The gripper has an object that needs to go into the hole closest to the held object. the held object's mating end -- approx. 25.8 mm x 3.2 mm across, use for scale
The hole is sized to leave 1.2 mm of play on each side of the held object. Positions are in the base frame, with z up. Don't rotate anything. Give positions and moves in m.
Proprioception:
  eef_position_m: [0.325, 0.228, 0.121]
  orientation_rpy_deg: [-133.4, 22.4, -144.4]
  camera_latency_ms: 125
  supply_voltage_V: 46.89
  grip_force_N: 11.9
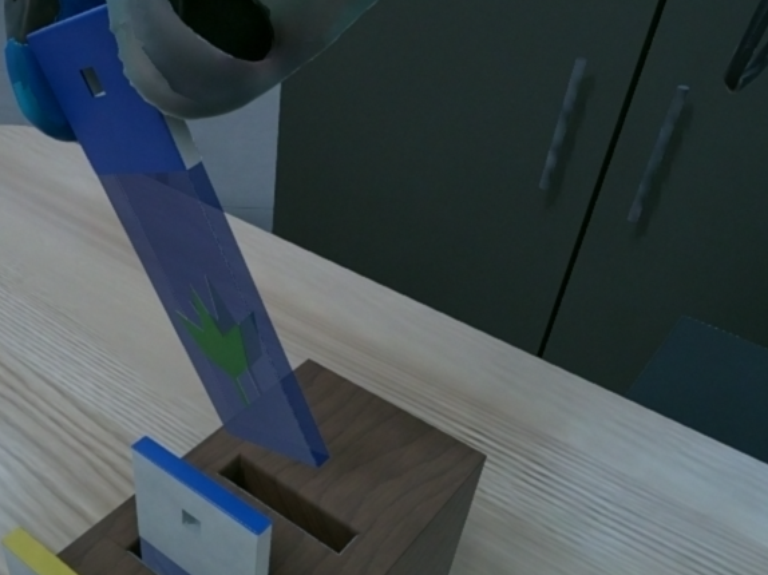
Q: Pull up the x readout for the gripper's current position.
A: 0.325 m

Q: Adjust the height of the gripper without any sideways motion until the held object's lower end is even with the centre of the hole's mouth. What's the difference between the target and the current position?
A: [0.000, 0.000, -0.013]
